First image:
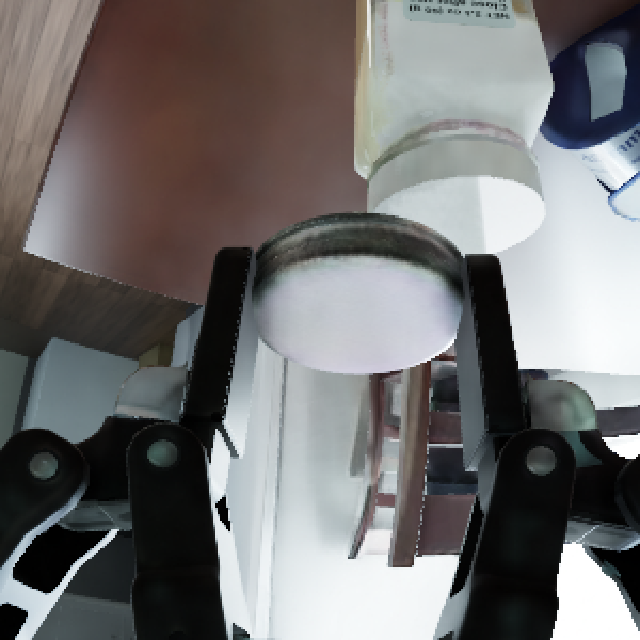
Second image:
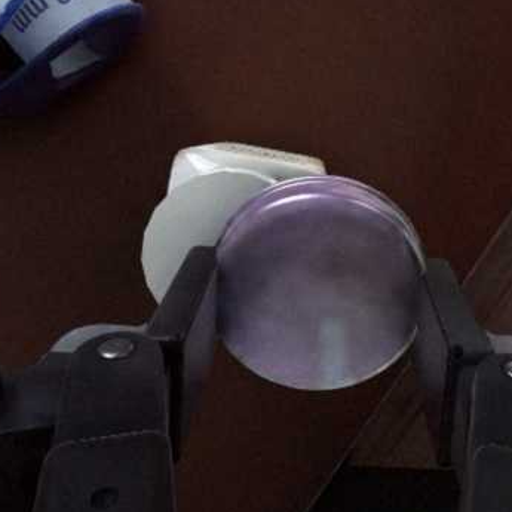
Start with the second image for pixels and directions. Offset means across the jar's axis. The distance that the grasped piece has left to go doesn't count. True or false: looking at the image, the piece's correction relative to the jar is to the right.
False
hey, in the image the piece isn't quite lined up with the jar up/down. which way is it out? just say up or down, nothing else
down
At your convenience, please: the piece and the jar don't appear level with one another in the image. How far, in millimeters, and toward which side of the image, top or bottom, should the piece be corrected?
Toward the top, 1.5 mm
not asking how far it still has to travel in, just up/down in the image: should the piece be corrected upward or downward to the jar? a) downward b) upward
b
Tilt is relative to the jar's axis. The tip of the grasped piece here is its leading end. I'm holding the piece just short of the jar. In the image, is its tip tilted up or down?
Up
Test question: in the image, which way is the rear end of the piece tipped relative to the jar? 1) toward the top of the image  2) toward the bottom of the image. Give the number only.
2
